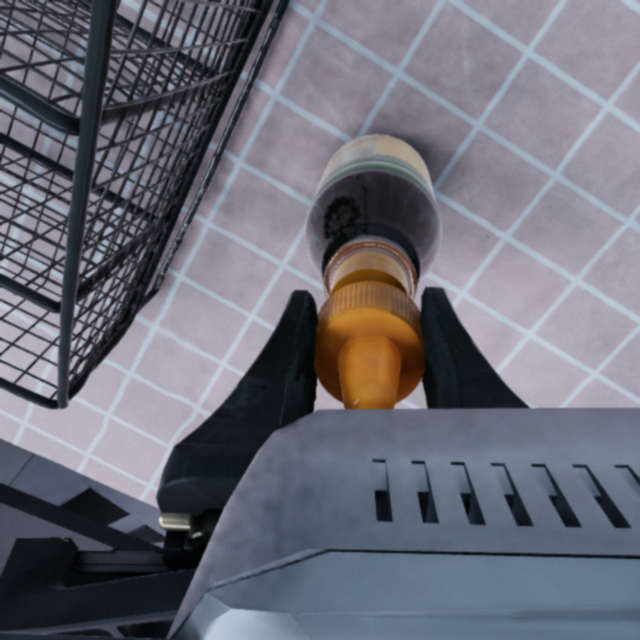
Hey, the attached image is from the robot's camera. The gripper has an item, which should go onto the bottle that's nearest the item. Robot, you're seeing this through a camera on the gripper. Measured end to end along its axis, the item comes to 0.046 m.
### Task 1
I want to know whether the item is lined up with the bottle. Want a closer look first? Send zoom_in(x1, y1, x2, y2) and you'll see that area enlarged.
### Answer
zoom_in(240, 240, 480, 480)
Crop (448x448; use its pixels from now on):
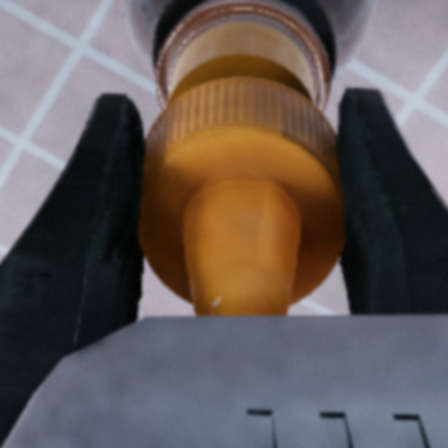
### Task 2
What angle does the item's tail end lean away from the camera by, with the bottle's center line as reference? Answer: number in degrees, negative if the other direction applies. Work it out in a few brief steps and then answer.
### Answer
If it were straight, the item would be seen about 27° from end-on
It's seen about 23° from end-on
Its tail end leans 27 - 23 = 4° toward the camera, so its leading end points away from the camera
Final answer: -4
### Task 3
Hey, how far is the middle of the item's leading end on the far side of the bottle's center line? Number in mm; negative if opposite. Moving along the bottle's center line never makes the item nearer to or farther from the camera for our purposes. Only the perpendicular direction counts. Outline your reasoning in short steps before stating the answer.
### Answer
Leading end at [241, 172], bottle at [240, 125]
Gap along the axis ≈ 13.8 mm
Pushed straight on, it lands at [243, 134]
Its miss has a component of 8.2 px away from the camera
Scale that way ≈ 5.44 px/mm
Offset = 8.2 / 5.44 = 1.5 mm
Final answer: 1.5
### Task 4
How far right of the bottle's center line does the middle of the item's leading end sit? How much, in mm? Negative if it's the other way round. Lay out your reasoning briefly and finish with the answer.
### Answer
Leading end at [241, 172], bottle at [240, 125]
Gap along the axis ≈ 13.8 mm
Pushed straight on, it lands at [243, 134]
Its miss has a component of 3.6 px right
Scale that way ≈ 6.03 px/mm
Offset = 3.6 / 6.03 = 0.6 mm
Final answer: 0.6
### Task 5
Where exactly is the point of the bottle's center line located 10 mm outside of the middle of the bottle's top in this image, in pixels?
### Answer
[238, 152]
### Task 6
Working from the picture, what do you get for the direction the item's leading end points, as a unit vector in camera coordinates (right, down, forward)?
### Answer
[0.08, -0.37, 0.92]
